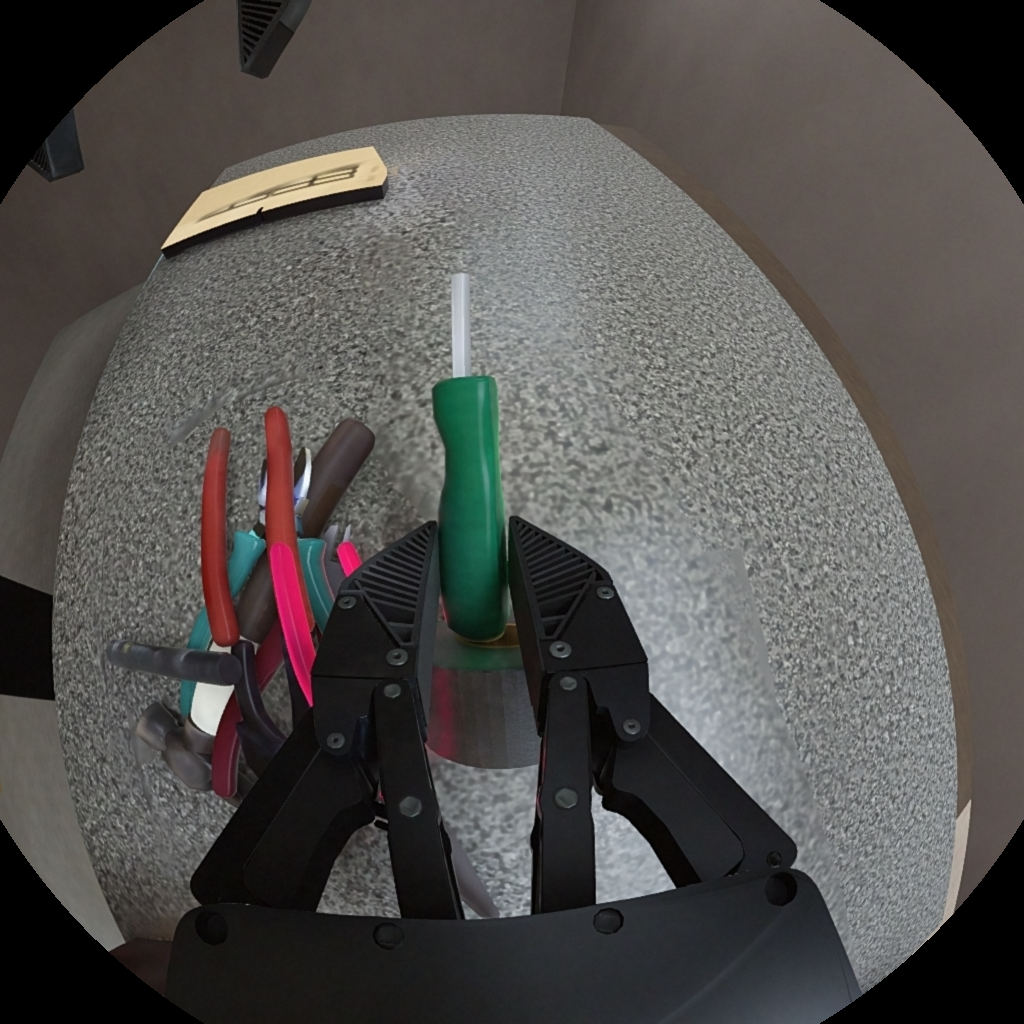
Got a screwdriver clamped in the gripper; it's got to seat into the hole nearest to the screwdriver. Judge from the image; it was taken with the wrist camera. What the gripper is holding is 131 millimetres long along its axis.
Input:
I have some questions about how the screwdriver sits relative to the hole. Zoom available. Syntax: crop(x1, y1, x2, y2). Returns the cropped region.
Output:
crop(350, 410, 640, 700)
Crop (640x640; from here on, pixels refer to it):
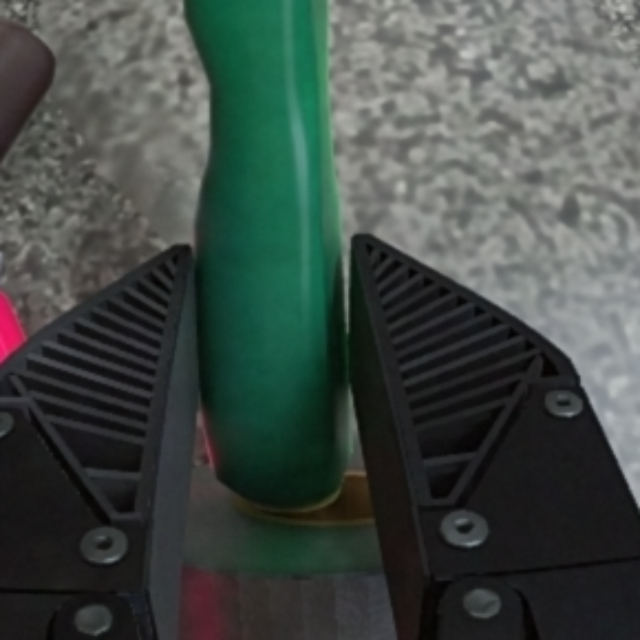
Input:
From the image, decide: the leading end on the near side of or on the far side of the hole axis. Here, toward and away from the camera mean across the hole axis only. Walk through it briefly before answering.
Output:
Leading end at (290, 496), hole at (330, 496)
Gap along the axis ≈ 1.8 mm
Pushed straight in, it lands at (291, 506)
Its miss has a component of 7.8 px to the near side
Scale that way ≈ 1.76 px/mm
Offset = 7.8 / 1.76 = 4.4 mm
Answer: near side
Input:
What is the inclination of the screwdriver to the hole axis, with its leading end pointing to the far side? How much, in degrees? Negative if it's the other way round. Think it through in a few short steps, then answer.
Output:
If it were straight, the screwdriver would be seen about 72° from end-on
It's seen about 59° from end-on
Its tail end leans 72 - 59 = 13° to the near side, so its leading end points to the far side
Answer: +13
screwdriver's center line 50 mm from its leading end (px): (271, 219)
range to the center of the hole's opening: 16.6 cm
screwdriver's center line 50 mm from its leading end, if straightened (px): (271, 211)
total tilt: 13°
